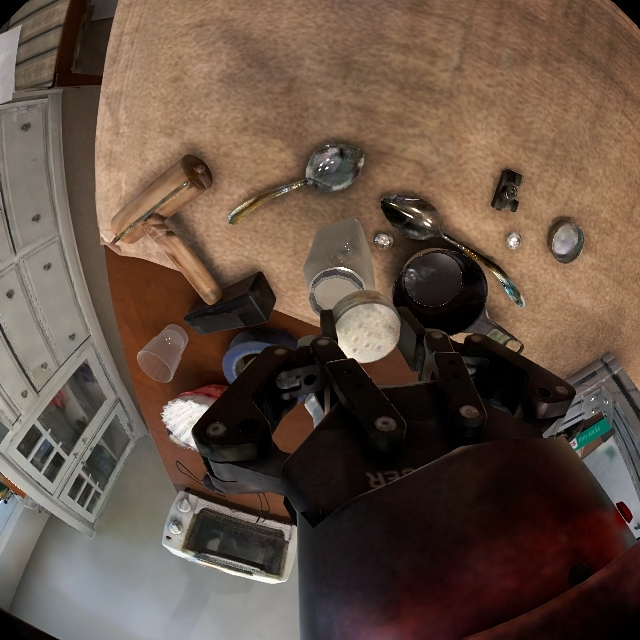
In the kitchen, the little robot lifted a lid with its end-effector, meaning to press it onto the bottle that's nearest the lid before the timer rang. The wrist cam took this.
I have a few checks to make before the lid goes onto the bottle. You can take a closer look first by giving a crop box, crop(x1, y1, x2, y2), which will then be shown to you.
crop(280, 230, 460, 410)
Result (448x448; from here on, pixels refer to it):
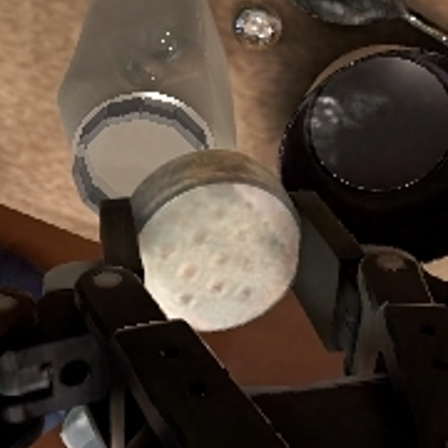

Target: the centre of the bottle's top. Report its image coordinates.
(141, 175)

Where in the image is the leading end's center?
(205, 225)

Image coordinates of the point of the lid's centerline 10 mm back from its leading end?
(213, 247)

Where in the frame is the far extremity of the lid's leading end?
(199, 295)

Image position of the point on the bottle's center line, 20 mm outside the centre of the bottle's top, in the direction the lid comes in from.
(135, 219)

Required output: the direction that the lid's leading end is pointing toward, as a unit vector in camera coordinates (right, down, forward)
[-0.06, -0.50, 0.86]

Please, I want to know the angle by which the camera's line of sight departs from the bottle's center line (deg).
31

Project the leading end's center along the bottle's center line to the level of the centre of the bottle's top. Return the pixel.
(205, 192)

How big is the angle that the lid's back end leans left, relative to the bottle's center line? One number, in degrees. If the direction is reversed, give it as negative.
-10

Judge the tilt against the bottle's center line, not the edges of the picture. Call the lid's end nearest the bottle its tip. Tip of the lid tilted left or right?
Left

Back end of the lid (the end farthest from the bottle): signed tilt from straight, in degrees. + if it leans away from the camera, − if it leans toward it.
-5°

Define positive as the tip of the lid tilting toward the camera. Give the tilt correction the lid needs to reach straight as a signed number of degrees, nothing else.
5

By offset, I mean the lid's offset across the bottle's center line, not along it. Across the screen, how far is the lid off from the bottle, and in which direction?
16.5 mm to the right

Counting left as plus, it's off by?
-16.5 mm

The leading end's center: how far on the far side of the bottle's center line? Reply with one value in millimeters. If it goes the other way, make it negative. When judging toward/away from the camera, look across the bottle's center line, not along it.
3.9
